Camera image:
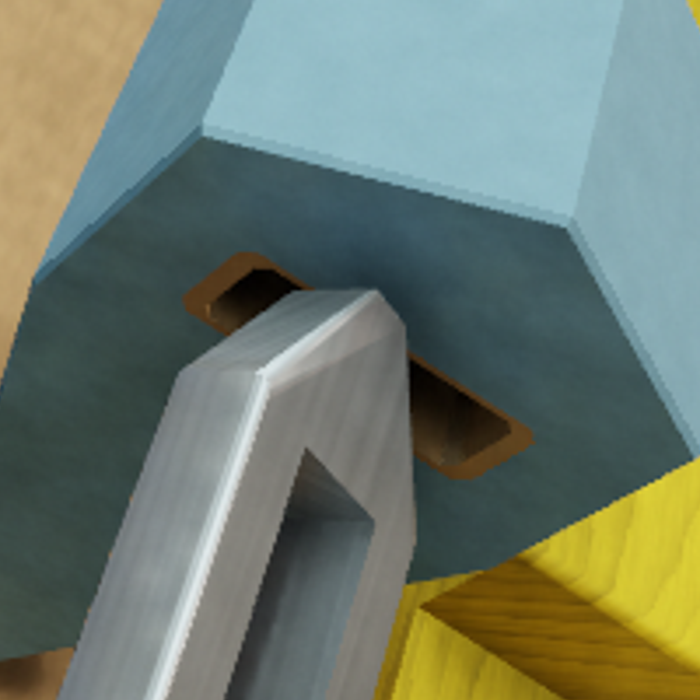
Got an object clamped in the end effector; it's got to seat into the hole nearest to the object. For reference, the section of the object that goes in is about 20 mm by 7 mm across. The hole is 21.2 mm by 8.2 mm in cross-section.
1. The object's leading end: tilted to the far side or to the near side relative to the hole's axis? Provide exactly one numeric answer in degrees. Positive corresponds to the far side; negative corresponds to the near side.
-8

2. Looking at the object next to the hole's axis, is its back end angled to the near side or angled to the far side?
far side

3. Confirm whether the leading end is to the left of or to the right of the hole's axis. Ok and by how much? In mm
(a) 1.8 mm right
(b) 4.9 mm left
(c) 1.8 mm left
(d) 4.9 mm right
c

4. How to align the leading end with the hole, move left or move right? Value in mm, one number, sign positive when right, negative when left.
1.8

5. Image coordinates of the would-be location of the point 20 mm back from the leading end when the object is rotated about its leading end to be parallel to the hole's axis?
(260, 581)

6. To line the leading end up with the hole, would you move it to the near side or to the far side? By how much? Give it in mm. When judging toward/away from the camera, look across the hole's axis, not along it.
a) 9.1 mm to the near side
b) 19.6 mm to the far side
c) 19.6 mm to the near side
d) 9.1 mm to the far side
d

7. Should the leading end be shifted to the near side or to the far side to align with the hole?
far side

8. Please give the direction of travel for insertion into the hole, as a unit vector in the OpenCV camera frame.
[0.25, -0.63, 0.73]

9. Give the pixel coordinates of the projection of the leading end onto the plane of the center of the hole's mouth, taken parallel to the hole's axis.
(356, 283)

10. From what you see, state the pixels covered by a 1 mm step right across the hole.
15.0

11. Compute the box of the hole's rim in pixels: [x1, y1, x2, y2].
[198, 262, 519, 471]

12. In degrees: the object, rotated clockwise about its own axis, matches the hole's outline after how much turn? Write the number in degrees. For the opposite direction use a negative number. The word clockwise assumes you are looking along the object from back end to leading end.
-29

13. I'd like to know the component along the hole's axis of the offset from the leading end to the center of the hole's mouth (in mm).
1.6 mm

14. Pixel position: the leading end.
(350, 302)

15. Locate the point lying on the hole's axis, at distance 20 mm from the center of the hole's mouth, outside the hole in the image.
(273, 641)

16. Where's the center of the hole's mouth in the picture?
(358, 370)
